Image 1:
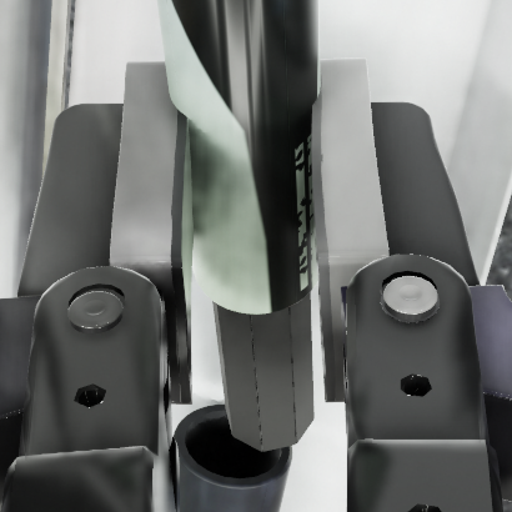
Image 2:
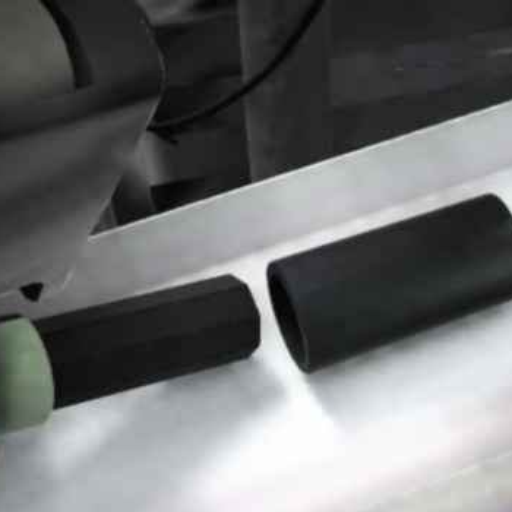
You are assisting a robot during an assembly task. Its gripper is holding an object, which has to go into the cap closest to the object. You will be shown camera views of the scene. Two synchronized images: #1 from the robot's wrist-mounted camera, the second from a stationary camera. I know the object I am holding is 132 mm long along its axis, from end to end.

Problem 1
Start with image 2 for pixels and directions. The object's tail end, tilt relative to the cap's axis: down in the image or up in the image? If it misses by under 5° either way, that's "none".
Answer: none
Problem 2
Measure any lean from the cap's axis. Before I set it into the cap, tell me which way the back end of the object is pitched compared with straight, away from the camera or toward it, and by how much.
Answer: Toward the camera by 19°
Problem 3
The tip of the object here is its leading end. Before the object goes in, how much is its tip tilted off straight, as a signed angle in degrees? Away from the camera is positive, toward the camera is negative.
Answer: +19°
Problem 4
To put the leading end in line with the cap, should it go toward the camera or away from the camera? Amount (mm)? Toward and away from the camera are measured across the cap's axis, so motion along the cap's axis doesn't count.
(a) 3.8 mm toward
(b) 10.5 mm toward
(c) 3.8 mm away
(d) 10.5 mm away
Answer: a
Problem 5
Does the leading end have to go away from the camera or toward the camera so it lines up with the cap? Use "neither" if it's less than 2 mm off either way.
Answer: Toward
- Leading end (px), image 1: (269, 413)
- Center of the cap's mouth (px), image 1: (233, 443)
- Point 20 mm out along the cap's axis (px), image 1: (251, 344)
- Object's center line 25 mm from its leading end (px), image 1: (262, 316)
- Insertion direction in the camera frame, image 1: [-0.13, 0.81, 0.57]
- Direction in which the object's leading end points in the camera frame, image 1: [0.07, 0.64, 0.77]
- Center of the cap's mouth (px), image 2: (287, 318)
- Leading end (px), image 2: (238, 316)
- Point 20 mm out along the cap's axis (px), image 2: (167, 359)
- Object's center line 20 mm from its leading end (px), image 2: (127, 344)
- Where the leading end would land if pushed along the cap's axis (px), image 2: (276, 303)
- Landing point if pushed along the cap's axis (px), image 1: (263, 444)
